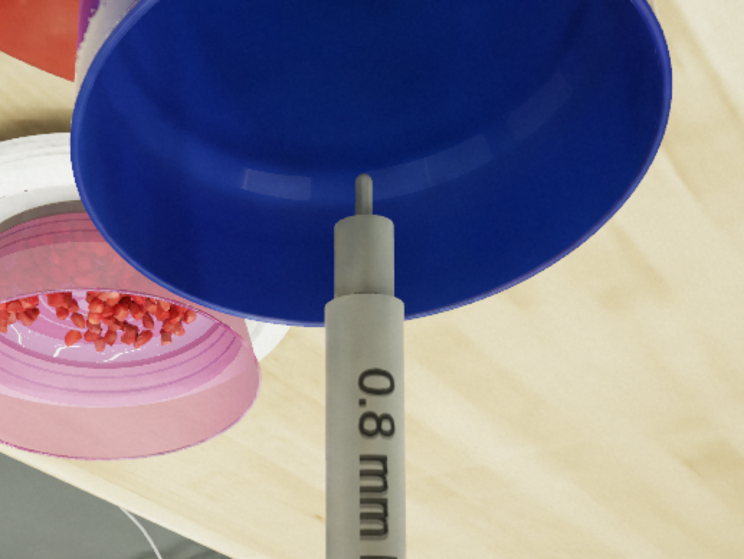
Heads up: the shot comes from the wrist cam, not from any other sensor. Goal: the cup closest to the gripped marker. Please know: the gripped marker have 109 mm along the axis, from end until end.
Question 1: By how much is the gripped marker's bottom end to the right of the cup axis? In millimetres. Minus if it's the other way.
-0.2
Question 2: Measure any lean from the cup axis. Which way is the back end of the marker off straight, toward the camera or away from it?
Away from the camera, by 15°.
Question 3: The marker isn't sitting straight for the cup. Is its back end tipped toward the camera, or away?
Away
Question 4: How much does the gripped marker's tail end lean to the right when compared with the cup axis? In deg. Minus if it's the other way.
-4
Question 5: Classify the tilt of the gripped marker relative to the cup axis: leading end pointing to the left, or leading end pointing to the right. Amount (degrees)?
right, 4 degrees
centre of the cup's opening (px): (363,160)
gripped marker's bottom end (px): (363,174)
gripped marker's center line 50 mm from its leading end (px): (365,501)
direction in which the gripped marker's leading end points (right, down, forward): [0.01, -0.99, 0.13]
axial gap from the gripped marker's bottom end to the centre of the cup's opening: 2.3 mm
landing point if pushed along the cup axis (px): (362,161)
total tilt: 15 degrees
